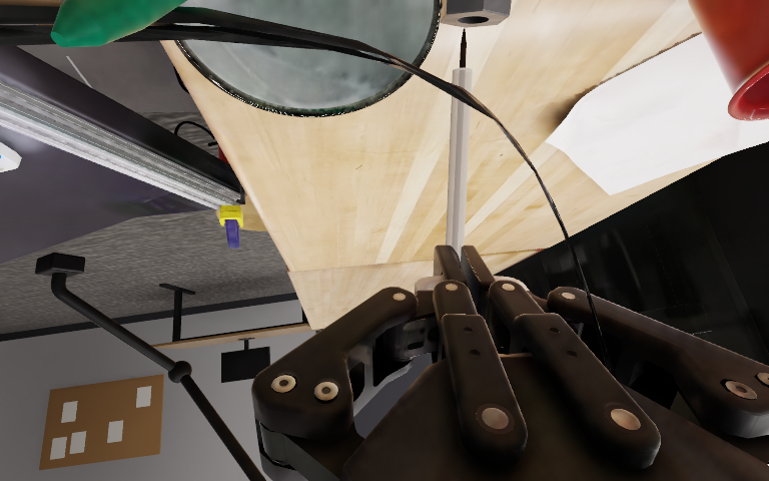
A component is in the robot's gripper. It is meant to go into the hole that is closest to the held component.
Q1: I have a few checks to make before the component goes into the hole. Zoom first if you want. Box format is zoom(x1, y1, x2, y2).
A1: zoom(410, 0, 520, 110)
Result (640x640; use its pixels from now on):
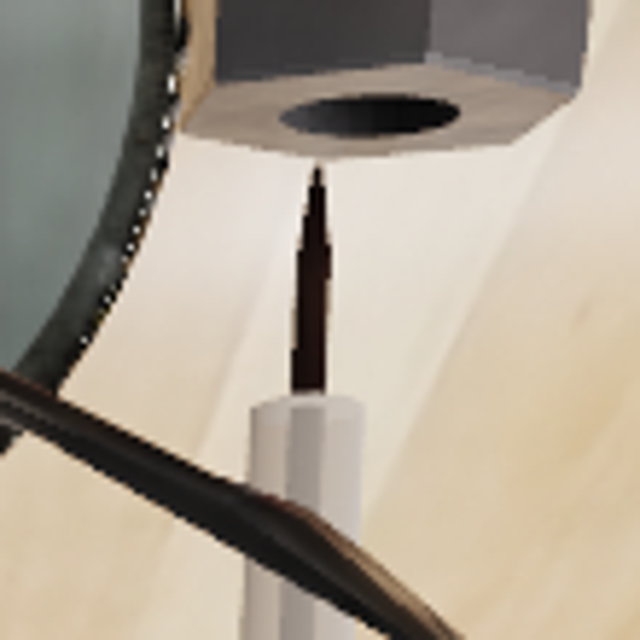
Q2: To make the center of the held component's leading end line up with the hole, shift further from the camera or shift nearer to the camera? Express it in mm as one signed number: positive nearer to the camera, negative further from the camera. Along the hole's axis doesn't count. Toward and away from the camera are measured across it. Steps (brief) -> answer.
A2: Leading end at (317, 166), hole at (369, 117)
Gap along the axis ≈ 3.4 mm
Pushed straight in, it lands at (322, 111)
Its miss has a component of 7.1 px nearer to the camera
Scale that way ≈ 3.52 px/mm
Offset = 7.1 / 3.52 = 2.0 mm
=> -2.0
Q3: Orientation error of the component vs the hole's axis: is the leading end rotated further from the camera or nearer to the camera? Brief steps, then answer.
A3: If it were straight, the component would be seen about 79° from end-on
It's seen about 70° from end-on
Its rear end leans 79 - 70 = 9° nearer to the camera, so its leading end points further from the camera
=> Further
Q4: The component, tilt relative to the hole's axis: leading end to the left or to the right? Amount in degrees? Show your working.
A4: Leading end at (317, 166)
30 mm back along its center line: (297, 615)
If it were straight, that would be at (279, 621)
The difference has a component of 18.6 px to the right
At about 13.76 px/mm, that's 18.6 / 13.76 = 1.4 mm
Its rear end leans asin(1.4 / 30) = 3° that way, so its leading end points to the left
=> Left, 3 deg
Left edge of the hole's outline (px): (279, 118)
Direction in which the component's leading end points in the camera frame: [0.01, -0.98, -0.18]
